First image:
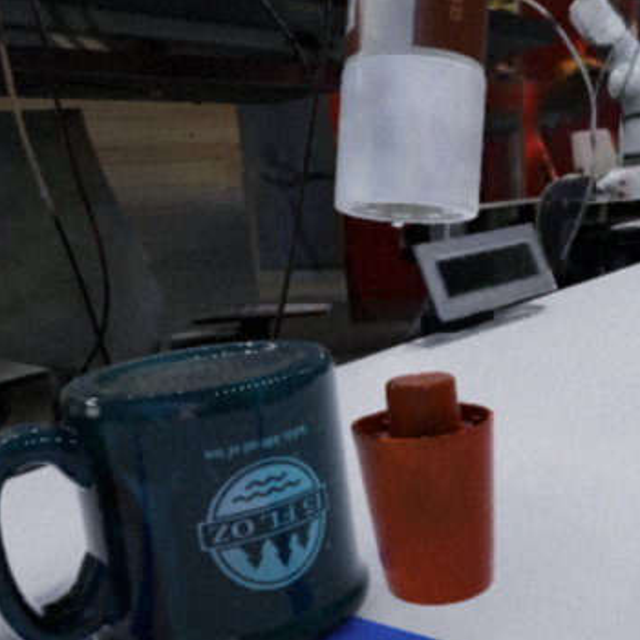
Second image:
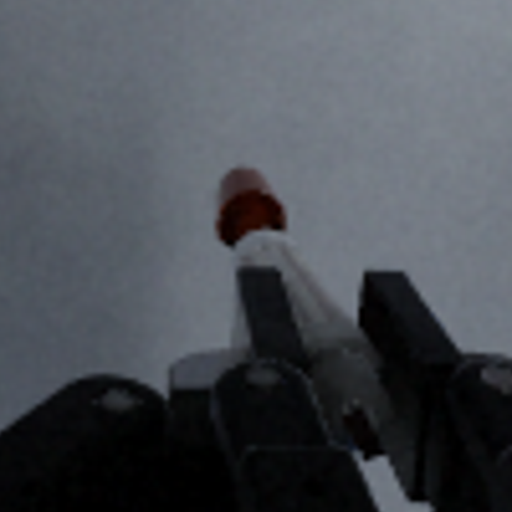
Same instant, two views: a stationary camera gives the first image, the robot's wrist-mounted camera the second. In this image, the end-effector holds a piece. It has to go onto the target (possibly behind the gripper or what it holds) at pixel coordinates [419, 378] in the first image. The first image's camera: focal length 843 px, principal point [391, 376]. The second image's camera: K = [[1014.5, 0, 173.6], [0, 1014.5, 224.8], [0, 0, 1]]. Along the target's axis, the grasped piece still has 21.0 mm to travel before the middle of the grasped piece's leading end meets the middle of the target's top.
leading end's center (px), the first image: [405, 213]
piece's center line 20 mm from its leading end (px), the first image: [415, 49]
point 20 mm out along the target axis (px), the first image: [403, 222]
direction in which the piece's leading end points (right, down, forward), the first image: [-0.06, 1.00, 0.04]
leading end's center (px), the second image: [265, 264]
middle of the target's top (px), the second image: [254, 230]
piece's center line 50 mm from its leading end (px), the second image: [297, 320]
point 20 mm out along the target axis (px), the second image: [263, 264]
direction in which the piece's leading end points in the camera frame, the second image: [-0.04, -0.18, 0.98]
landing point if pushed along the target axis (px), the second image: [255, 229]
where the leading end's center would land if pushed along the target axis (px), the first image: [422, 378]

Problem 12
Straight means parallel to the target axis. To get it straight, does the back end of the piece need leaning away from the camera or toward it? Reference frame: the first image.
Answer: Toward the camera

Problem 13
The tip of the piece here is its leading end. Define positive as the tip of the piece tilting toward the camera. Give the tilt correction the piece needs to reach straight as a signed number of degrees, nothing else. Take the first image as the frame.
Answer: -10

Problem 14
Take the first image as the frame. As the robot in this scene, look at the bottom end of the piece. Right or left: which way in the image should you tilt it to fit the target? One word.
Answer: right

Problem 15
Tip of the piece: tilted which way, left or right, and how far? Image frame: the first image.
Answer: 9° to the left
